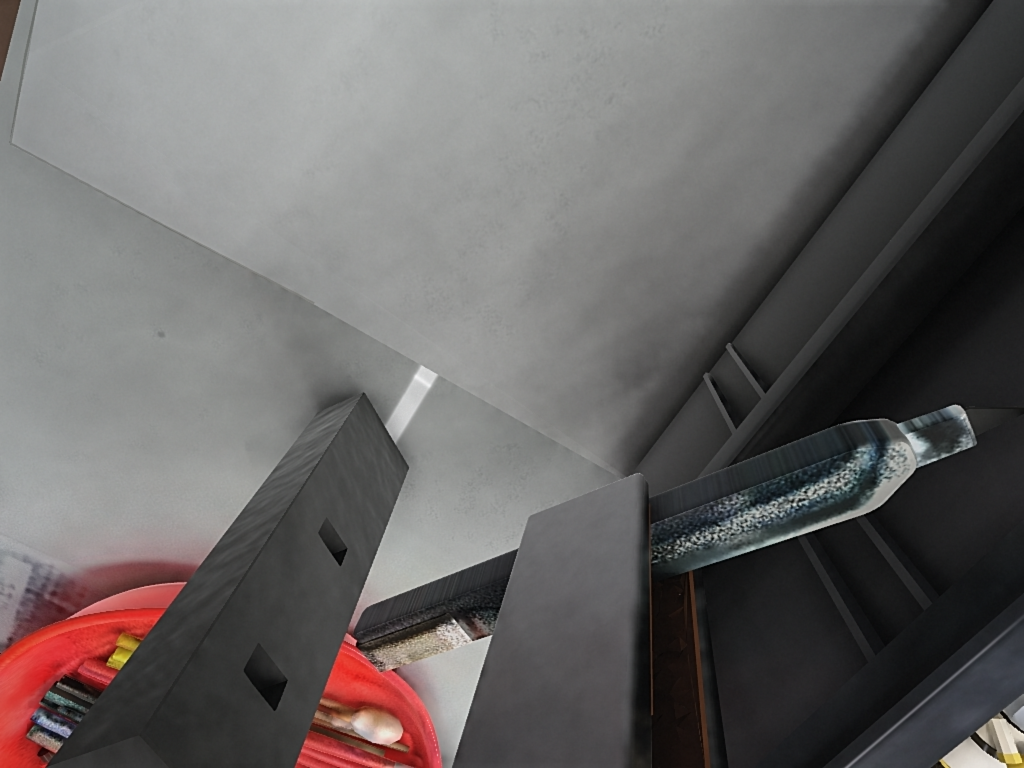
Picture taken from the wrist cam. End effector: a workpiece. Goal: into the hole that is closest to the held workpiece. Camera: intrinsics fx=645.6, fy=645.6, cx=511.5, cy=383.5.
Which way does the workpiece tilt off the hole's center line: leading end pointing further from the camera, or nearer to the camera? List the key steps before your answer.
If it were straight, the workpiece would be seen about 60° from end-on
It's seen about 49° from end-on
Its tail end leans 60 - 49 = 11° nearer to the camera, so its leading end points further from the camera
Answer: further
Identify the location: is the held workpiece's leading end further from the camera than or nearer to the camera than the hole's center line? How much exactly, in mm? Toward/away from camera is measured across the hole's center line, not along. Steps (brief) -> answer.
Leading end at (368, 643), hole at (266, 676)
Gap along the axis ≈ 28.6 mm
Pushed straight in, it lands at (272, 676)
Its miss has a component of 5.6 px further from the camera
Scale that way ≈ 2.68 px/mm
Offset = 5.6 / 2.68 = 2.1 mm
Answer: further, 2.1 mm
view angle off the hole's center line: 52°
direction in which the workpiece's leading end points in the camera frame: [-0.83, 0.42, 0.37]
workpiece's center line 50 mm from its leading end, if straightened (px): (555, 577)
